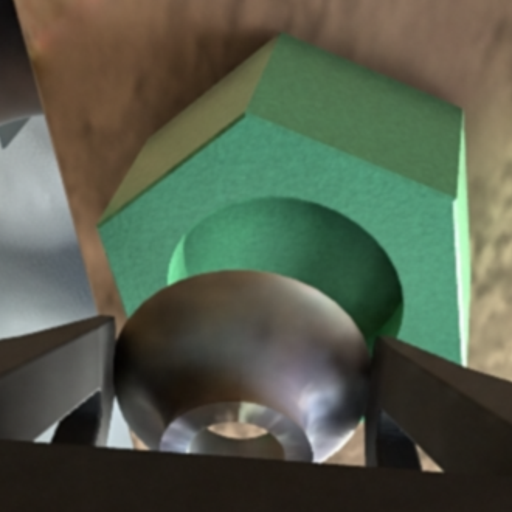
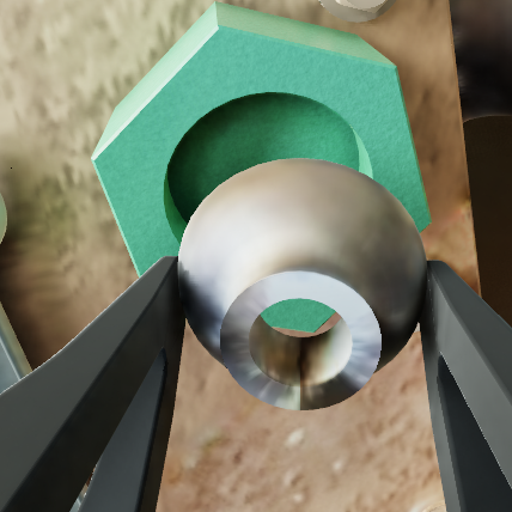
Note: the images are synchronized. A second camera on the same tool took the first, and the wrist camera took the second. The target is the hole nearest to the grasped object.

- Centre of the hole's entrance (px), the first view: x=282, y=302
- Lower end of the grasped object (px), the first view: x=241, y=367
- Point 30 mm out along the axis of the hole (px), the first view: x=251, y=409
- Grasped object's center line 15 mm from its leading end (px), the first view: x=237, y=431
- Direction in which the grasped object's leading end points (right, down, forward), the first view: [0.06, -0.69, 0.72]
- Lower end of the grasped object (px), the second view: x=301, y=266
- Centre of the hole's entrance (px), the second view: x=270, y=193
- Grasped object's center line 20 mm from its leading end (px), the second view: x=300, y=341
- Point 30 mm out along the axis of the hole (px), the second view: x=288, y=272
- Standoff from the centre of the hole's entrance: 24 mm
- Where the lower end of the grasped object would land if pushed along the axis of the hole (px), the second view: x=284, y=205
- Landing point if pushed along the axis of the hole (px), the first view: x=267, y=286
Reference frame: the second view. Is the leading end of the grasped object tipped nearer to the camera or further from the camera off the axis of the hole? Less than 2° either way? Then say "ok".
Further
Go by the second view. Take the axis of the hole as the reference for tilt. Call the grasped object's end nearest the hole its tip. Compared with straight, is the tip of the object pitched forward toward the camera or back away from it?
The tip is pitched back away from the camera.
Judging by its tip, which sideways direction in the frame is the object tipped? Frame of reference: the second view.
Right
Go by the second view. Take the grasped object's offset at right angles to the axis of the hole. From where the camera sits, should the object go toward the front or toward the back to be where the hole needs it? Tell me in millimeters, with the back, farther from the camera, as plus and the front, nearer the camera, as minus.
-4 mm
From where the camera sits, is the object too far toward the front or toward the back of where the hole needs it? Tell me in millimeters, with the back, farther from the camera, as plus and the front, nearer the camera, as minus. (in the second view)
+4 mm
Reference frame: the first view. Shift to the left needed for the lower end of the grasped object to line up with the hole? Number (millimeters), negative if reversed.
-4
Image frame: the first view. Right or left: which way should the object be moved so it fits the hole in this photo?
right
